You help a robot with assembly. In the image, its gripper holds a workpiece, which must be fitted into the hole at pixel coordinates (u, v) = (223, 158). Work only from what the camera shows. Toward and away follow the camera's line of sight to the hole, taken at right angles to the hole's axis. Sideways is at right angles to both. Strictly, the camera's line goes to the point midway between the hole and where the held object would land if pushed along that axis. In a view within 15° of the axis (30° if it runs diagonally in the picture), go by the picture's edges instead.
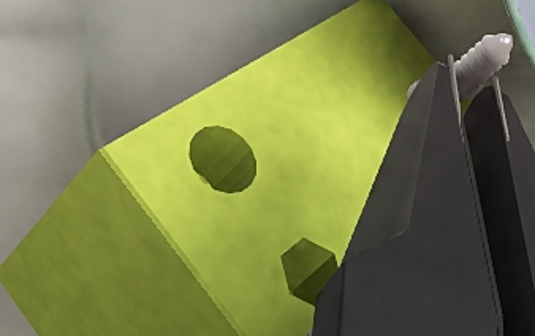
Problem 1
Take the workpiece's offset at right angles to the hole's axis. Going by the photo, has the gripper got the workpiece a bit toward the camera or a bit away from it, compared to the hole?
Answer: A bit away from the camera, 4 mm.

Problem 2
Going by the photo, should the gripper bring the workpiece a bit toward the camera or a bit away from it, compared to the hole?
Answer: A bit toward the camera, 4 mm.

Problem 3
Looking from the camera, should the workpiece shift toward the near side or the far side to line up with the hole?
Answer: Near side

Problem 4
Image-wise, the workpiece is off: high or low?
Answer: Low

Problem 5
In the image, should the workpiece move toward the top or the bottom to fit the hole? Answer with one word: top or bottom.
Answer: top

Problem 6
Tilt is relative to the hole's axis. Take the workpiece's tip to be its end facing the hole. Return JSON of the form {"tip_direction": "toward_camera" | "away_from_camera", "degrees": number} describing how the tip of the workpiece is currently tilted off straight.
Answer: {"tip_direction": "away_from_camera", "degrees": 4}
